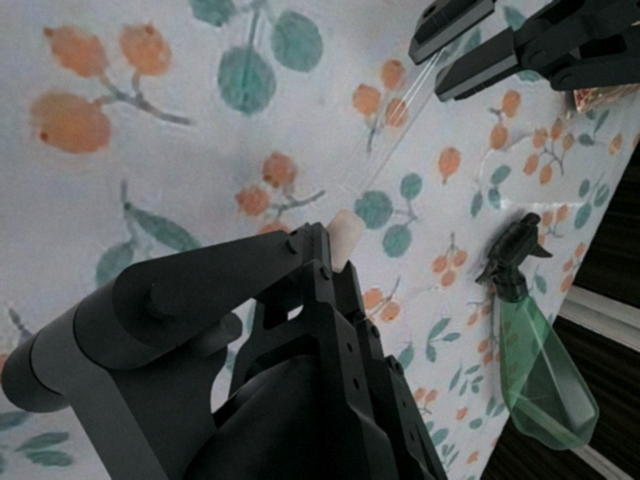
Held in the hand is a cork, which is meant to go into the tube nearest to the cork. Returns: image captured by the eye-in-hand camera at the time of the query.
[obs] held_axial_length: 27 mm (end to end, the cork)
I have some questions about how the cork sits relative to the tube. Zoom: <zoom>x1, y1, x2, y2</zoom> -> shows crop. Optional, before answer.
<zoom>310, 150, 440, 280</zoom>
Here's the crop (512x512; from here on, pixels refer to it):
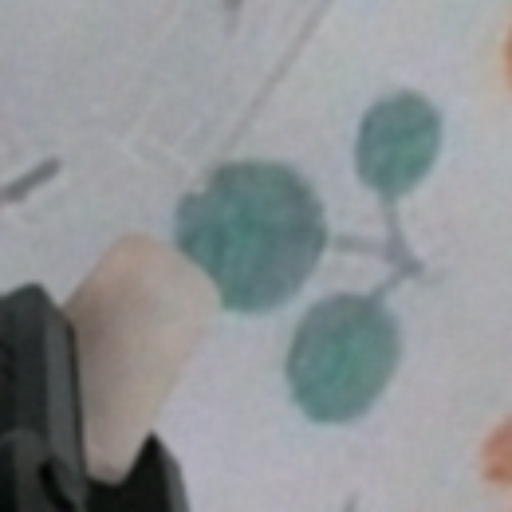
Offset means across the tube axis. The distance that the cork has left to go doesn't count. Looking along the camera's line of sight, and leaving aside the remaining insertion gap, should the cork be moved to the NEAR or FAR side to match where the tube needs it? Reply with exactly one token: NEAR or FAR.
FAR
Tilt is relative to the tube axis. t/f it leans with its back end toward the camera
true
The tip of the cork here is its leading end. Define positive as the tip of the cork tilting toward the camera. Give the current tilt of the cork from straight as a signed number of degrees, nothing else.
-16.2
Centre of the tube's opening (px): (145,154)
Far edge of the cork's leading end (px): (153,288)
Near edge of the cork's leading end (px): (185,251)
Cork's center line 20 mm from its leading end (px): (85,394)
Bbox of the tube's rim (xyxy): [93, 117, 196, 190]
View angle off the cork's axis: 67.3 deg
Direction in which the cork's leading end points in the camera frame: [0.55, -0.79, 0.27]
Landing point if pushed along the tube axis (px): (223,189)
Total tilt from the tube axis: 16.2 deg
